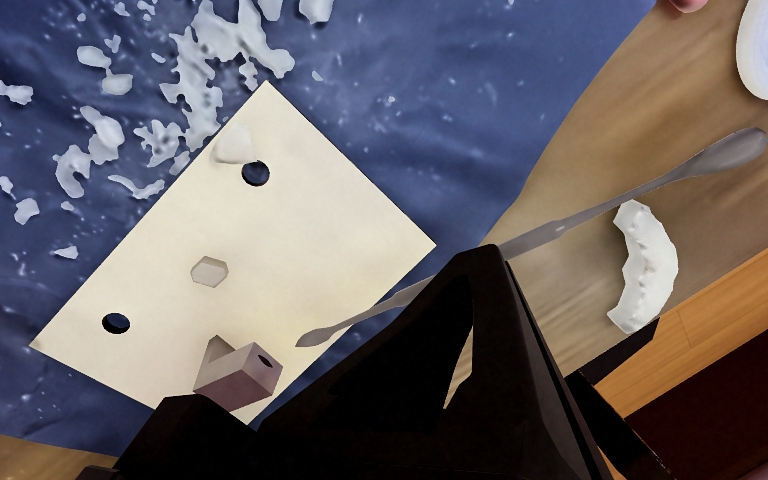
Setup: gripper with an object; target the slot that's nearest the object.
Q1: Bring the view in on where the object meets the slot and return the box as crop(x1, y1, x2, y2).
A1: crop(250, 270, 360, 380)
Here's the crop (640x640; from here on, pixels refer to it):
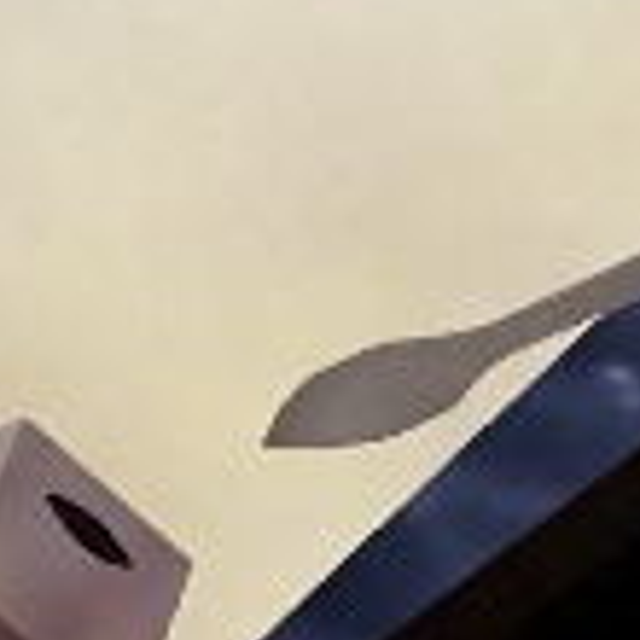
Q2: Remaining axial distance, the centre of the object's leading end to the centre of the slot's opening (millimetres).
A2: 8.0 mm
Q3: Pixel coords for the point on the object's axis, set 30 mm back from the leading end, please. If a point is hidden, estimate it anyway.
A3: x=604, y=290
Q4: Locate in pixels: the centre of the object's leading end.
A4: x=263, y=446
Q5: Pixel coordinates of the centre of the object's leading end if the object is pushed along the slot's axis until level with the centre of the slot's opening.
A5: x=180, y=483
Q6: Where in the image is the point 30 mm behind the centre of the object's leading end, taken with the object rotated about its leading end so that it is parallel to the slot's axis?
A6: x=607, y=292
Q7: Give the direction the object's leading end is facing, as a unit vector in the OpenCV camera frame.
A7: [-0.80, 0.43, 0.41]
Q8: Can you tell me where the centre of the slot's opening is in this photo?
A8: x=89, y=532
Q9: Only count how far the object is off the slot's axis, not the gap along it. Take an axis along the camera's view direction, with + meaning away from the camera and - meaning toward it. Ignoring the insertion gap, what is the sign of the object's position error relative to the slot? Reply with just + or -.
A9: +
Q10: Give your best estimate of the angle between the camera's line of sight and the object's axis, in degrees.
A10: 49°
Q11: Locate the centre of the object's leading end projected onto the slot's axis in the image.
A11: x=175, y=493
